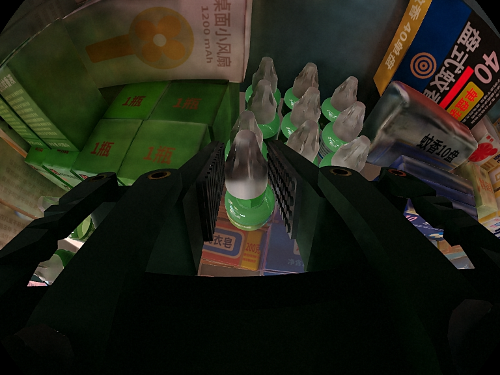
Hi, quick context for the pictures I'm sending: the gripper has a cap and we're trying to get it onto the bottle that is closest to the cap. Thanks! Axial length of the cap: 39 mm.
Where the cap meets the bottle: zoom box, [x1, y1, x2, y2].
[200, 90, 310, 200]
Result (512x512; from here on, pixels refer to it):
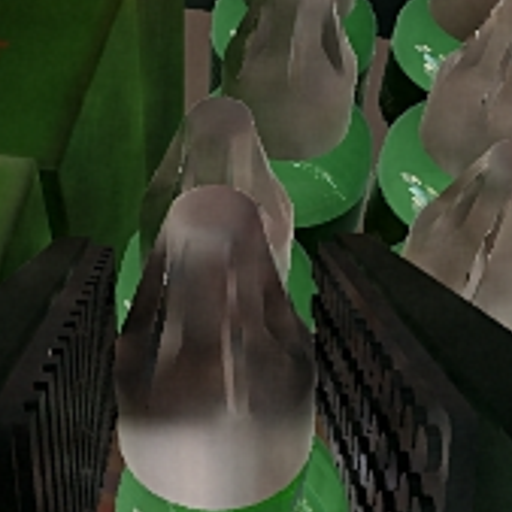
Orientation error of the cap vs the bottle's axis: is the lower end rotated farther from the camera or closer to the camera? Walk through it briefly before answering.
Lower end at [215, 430]
30 mm back along its center line: [215, 269]
If it were straight, that would be at [221, 314]
The difference has a component of 48.5 px farther from the camera
At about 7.35 px/mm, that's 48.5 / 7.35 = 6.6 mm
Its rear end leans asin(6.6 / 30) = 13° that way, so its lower end points closer to the camera
=> Closer
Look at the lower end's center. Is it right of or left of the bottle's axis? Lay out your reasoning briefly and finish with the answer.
Lower end at [215, 430], bottle at [239, 445]
Gap along the axis ≈ 5.2 mm
Pushed straight on, it lands at [215, 445]
Its miss has a component of 24.5 px left
Scale that way ≈ 6.95 px/mm
Offset = 24.5 / 6.95 = 3.5 mm
=> Left
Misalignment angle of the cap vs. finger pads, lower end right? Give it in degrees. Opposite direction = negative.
0
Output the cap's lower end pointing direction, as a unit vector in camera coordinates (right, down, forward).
[-0.01, 0.60, 0.80]
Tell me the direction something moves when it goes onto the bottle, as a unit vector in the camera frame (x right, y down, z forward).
[-0.04, 0.40, 0.91]
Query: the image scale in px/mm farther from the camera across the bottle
6.3
